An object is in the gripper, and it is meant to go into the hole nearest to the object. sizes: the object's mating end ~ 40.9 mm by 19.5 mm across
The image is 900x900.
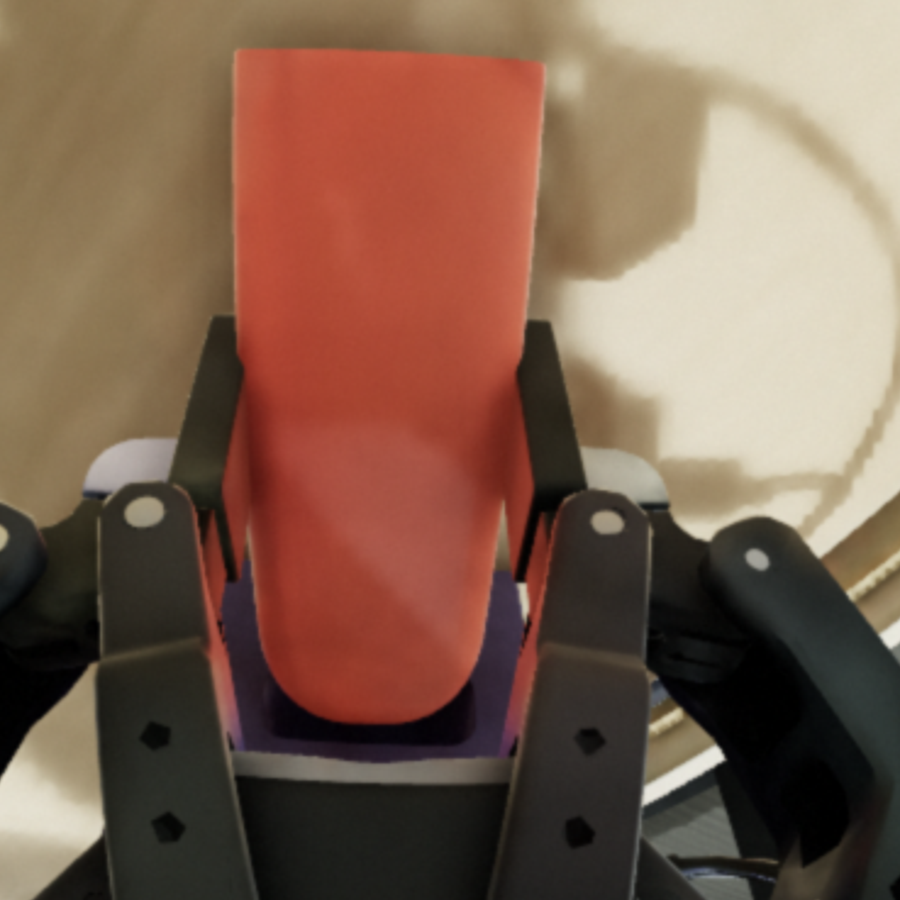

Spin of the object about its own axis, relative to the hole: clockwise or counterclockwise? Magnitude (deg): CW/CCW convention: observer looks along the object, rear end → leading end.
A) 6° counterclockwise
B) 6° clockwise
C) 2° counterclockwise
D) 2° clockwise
C
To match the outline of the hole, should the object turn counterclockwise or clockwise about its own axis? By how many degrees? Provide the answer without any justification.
2° clockwise
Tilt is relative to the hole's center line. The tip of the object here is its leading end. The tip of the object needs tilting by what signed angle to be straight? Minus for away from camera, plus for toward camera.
-7°
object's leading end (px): (370, 698)
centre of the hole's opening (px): (369, 703)
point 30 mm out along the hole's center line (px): (372, 593)
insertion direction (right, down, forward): [-0.05, 0.90, 0.43]
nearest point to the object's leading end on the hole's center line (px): (369, 698)
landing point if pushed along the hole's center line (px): (370, 703)
